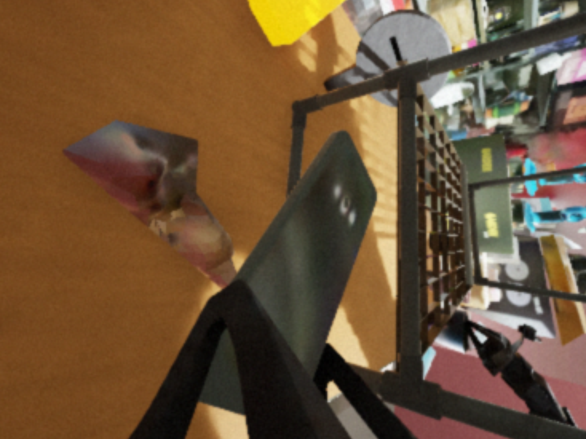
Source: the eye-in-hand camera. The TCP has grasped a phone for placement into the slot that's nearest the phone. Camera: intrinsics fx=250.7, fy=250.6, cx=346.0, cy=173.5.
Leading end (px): (359, 163)
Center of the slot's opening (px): (400, 67)
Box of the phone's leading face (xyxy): [337, 129, 377, 191]
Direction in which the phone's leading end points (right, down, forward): [0.35, -0.68, 0.65]
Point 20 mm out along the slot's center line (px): (397, 74)
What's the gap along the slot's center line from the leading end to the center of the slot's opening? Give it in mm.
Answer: Can't tell exactly at this size: probably 164 to 199 mm. A closer look would help.
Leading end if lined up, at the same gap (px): (358, 167)
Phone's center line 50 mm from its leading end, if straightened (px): (336, 217)
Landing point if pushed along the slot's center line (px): (401, 63)
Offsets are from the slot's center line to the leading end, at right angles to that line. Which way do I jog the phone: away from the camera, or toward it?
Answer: away
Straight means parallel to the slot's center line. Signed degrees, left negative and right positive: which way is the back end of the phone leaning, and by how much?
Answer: -2°
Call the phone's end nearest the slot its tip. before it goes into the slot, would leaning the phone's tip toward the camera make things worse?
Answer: no
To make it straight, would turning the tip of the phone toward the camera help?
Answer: Yes
